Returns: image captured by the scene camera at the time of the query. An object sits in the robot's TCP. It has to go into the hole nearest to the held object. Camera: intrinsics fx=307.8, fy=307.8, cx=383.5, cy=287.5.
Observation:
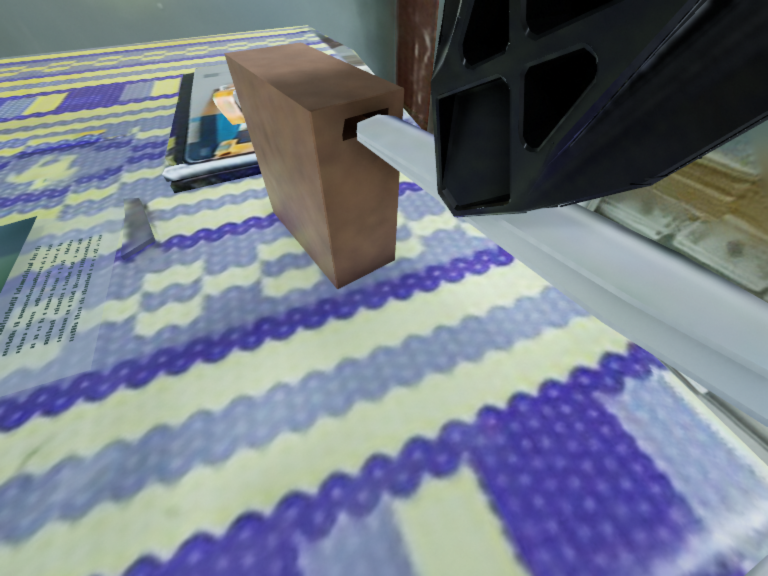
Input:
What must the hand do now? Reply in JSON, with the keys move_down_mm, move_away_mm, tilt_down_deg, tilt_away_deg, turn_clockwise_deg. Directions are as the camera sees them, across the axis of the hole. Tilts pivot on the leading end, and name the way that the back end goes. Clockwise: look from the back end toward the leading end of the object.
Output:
{"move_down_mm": 0.5, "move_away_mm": -0.1, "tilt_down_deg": 0, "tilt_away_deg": 0, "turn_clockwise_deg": 6}
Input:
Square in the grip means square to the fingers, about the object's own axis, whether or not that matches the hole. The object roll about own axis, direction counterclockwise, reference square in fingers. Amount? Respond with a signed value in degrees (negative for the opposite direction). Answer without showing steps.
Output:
5.8
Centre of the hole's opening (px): (365, 124)
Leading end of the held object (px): (367, 122)
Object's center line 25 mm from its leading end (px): (438, 165)
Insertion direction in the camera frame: [-0.59, -0.62, 0.52]
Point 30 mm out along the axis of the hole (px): (454, 177)
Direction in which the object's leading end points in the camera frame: [-0.59, -0.62, 0.52]
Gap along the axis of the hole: 0.000 m
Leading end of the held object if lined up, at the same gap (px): (366, 124)
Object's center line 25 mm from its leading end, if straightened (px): (439, 165)
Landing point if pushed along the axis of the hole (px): (367, 122)
